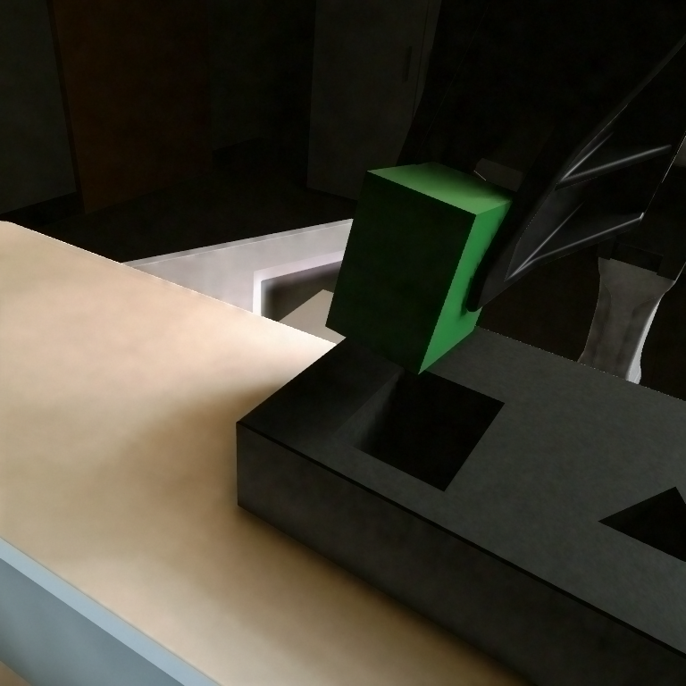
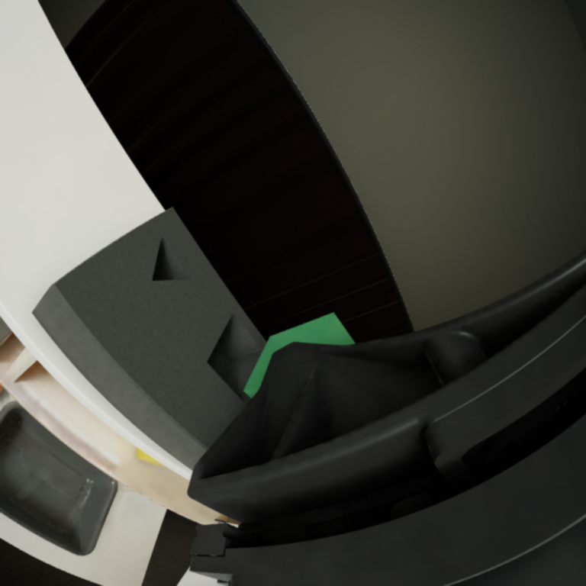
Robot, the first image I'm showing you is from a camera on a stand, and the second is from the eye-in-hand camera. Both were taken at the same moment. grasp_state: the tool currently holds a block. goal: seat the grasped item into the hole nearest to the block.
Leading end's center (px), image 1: (403, 328)
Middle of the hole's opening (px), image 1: (422, 418)
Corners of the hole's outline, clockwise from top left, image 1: (331, 435), (406, 362), (505, 403), (444, 491)
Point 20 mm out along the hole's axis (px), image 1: (435, 353)
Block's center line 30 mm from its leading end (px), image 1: (440, 220)
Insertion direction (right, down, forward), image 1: [-0.08, 0.84, 0.54]
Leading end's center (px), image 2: (274, 378)
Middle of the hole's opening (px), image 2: (237, 355)
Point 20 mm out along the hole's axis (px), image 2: (269, 345)
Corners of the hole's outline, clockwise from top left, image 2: (233, 312), (261, 350), (243, 402), (206, 361)
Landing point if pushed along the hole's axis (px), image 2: (247, 385)
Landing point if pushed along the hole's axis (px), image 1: (395, 381)
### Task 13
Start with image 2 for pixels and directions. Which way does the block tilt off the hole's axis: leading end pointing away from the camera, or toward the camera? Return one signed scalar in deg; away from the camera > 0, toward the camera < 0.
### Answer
9.7
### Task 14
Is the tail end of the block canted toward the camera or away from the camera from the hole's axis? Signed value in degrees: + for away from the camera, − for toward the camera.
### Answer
-9.7
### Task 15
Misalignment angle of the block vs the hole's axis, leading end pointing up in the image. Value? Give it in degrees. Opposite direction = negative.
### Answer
0.0
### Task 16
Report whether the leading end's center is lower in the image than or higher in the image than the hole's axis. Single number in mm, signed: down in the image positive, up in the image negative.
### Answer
16.6
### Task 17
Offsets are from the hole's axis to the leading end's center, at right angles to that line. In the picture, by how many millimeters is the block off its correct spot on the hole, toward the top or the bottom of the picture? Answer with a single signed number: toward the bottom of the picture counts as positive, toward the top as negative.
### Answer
+16.6 mm
